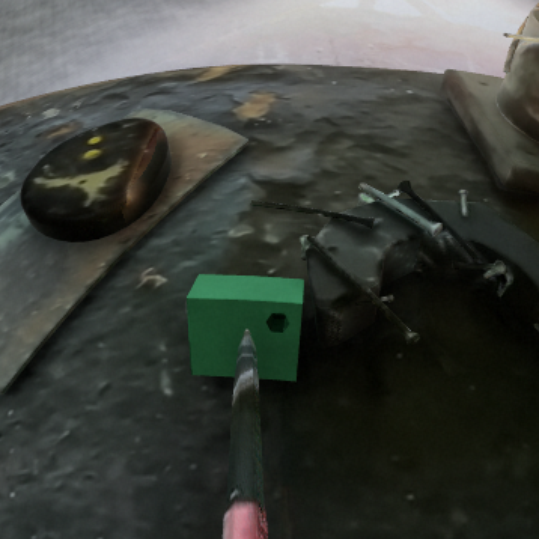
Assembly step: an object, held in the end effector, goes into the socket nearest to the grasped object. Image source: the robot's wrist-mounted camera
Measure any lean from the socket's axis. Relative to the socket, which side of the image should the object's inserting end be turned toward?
Right

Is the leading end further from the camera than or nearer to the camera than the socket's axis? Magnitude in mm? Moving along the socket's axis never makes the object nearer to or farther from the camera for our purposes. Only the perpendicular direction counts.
Nearer, 3 mm

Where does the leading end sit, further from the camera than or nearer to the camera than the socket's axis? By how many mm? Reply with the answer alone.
Nearer, 3 mm
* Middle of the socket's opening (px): (277, 323)
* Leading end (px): (247, 330)
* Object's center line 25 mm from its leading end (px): (247, 370)
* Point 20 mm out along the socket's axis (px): (274, 349)
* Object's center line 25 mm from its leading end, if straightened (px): (237, 369)
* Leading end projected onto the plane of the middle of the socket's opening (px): (251, 310)
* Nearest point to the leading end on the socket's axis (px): (274, 344)
